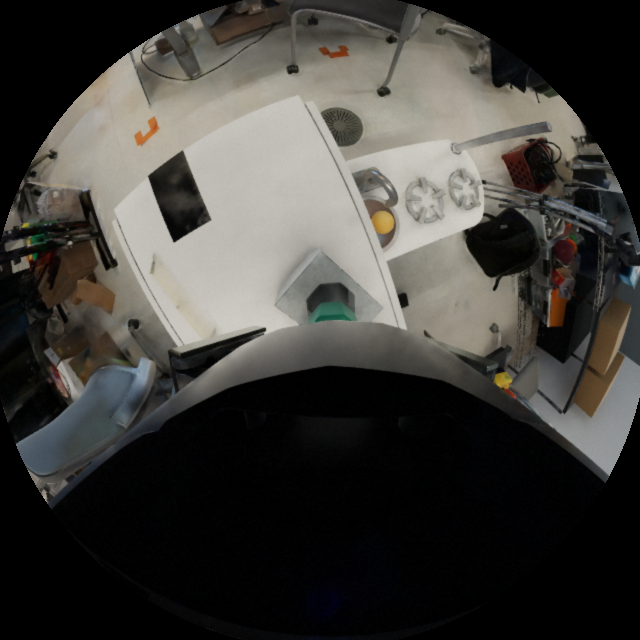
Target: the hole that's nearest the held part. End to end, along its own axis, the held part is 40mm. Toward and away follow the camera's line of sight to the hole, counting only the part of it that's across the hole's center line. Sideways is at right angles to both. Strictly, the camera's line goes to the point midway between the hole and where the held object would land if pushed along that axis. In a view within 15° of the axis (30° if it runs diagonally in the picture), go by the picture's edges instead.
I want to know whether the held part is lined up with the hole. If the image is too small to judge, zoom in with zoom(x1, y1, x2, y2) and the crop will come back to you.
zoom(270, 250, 400, 380)
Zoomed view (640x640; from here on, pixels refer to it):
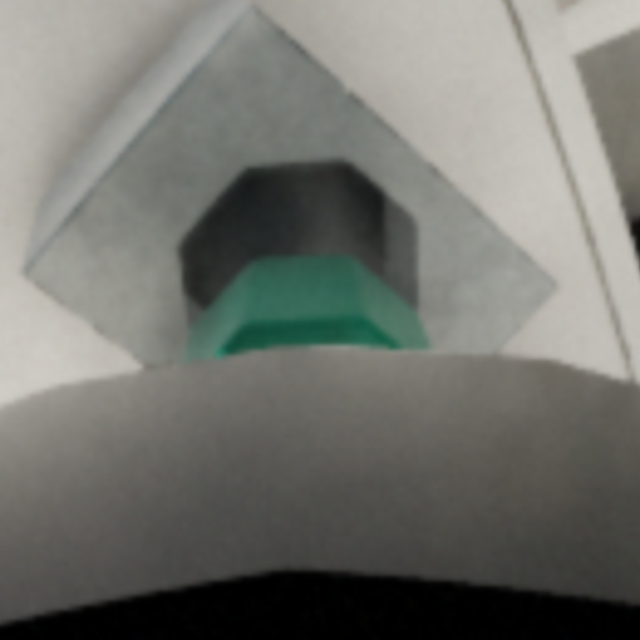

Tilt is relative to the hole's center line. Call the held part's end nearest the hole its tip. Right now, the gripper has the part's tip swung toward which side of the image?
Right

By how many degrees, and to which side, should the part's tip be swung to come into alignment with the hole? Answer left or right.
5 degrees, left

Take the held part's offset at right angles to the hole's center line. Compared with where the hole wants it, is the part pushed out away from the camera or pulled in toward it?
Pushed out

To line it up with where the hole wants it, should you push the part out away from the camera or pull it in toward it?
Pull in

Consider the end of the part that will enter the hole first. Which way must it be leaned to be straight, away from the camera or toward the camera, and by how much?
Toward the camera, 9°
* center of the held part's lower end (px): (306, 366)
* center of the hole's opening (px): (301, 279)
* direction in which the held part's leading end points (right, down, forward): [0.04, -0.29, 0.96]
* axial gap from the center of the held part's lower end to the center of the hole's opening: 5.3 mm
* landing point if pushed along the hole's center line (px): (302, 354)
